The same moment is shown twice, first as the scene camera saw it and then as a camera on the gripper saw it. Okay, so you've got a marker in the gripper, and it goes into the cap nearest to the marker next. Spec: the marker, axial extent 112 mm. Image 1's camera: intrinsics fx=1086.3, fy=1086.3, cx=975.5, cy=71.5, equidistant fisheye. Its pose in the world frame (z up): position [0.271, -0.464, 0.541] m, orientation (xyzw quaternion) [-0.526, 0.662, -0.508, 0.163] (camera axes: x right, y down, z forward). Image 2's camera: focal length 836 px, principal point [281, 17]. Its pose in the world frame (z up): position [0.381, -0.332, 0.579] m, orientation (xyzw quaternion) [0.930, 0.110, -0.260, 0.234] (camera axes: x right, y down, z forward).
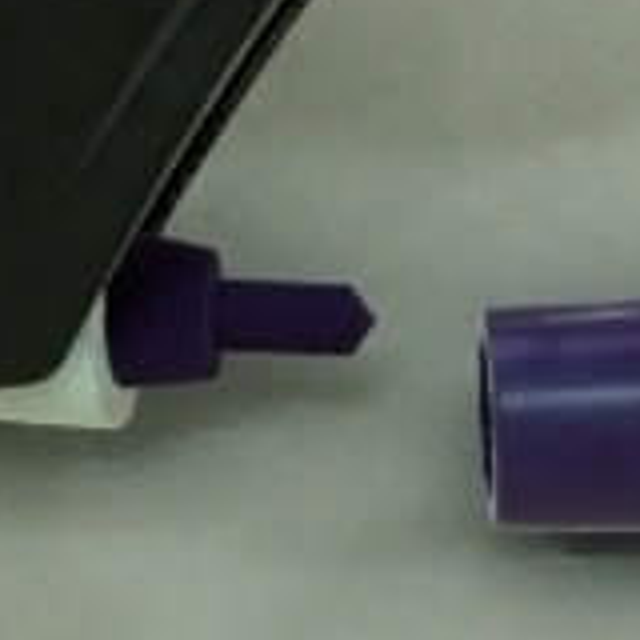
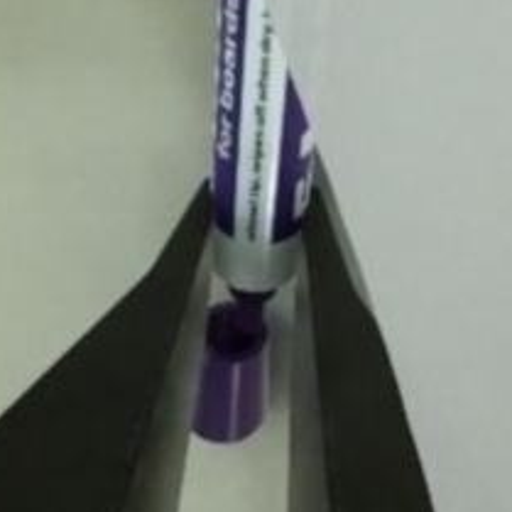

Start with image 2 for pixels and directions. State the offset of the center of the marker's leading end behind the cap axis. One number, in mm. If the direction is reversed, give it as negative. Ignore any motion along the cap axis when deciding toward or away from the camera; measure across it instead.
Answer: -5.9
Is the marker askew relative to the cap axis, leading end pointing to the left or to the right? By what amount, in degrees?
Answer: right, 0.8 deg
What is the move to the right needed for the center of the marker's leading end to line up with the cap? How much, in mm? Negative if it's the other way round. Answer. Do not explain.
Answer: -3.7
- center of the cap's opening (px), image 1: [485, 418]
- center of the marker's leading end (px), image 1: [378, 320]
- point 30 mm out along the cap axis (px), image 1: [69, 404]
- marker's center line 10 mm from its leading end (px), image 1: [241, 315]
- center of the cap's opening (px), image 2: [230, 330]
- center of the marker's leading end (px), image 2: [248, 330]
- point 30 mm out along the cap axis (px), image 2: [239, 217]
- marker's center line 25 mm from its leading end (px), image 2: [256, 232]
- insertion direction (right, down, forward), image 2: [-0.09, 0.87, 0.49]
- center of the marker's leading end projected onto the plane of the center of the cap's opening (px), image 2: [246, 356]
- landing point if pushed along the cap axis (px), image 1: [479, 322]
